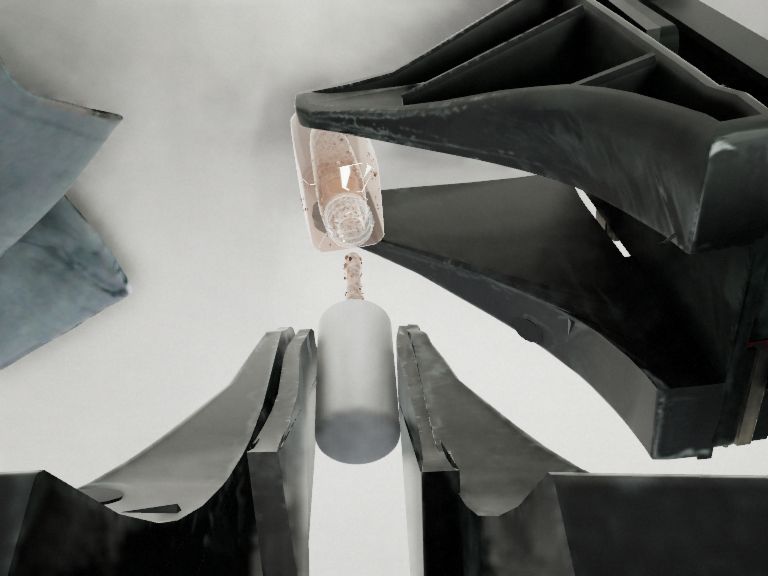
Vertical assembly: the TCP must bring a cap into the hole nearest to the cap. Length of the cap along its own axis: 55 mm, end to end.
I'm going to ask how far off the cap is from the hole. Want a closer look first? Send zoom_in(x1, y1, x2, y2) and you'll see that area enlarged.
zoom_in(250, 170, 430, 350)
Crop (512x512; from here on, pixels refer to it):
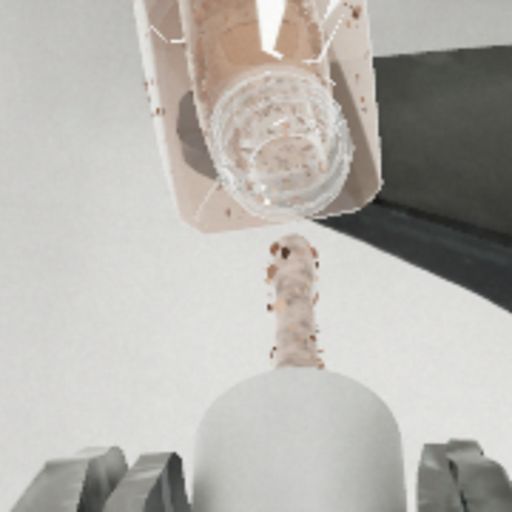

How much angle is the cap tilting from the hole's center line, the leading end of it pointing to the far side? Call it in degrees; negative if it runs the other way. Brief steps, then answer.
Leading end at [291, 250]
20 mm back along its center line: [295, 407]
If it were straight, that would be at [327, 394]
The difference has a component of 5.8 px to the far side
At about 11.14 px/mm, that's 5.8 / 11.14 = 0.5 mm
Its back end leans asin(0.5 / 20) = 1° that way, so its leading end points to the near side
Final answer: -1

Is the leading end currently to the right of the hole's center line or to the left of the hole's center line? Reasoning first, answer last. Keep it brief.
Leading end at [291, 250], hole at [288, 169]
Gap along the axis ≈ 13.8 mm
Pushed straight in, it lands at [270, 165]
Its miss has a component of 16.4 px left
Scale that way ≈ 11.76 px/mm
Offset = 16.4 / 11.76 = 1.4 mm
Final answer: Left

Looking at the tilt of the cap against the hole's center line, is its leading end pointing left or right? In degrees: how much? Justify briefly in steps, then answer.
Leading end at [291, 250]
20 mm back along its center line: [295, 407]
If it were straight, that would be at [327, 394]
The difference has a component of 34.4 px left
At about 13.85 px/mm, that's 34.4 / 13.85 = 2.5 mm
Its back end leans asin(2.5 / 20) = 7° that way, so its leading end points right
Final answer: Right, 7°

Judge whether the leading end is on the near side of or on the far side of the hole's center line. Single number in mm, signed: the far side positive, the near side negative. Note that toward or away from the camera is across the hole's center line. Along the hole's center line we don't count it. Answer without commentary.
-0.8

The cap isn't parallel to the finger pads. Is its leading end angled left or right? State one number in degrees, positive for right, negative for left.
-1
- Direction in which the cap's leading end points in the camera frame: [-0.05, -0.60, 0.80]
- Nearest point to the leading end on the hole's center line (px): [310, 254]
